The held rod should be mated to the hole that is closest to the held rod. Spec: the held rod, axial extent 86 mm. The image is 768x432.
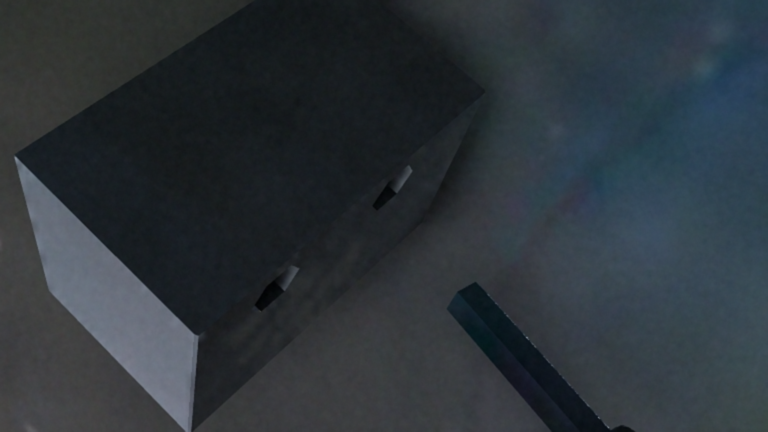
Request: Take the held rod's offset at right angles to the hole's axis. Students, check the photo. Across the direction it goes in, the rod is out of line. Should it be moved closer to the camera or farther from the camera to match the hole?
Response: Closer
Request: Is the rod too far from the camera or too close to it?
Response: Too far from the camera, by 3.0 mm.
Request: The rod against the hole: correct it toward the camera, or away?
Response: toward the camera
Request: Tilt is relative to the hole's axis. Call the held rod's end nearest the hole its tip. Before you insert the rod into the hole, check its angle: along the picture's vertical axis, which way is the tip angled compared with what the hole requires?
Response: Up
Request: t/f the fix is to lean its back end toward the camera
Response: false
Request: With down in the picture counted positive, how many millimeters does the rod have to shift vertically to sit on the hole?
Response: -5.9 mm
